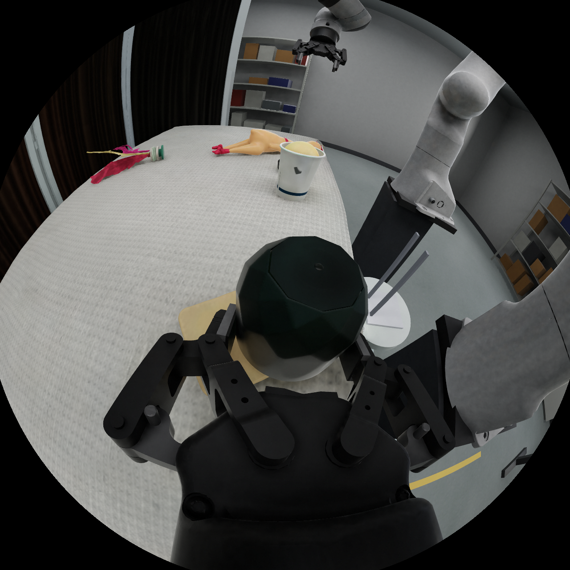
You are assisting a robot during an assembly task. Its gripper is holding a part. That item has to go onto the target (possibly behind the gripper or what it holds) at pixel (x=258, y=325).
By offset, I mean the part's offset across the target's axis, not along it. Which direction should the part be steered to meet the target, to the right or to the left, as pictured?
It should be steered to the left.
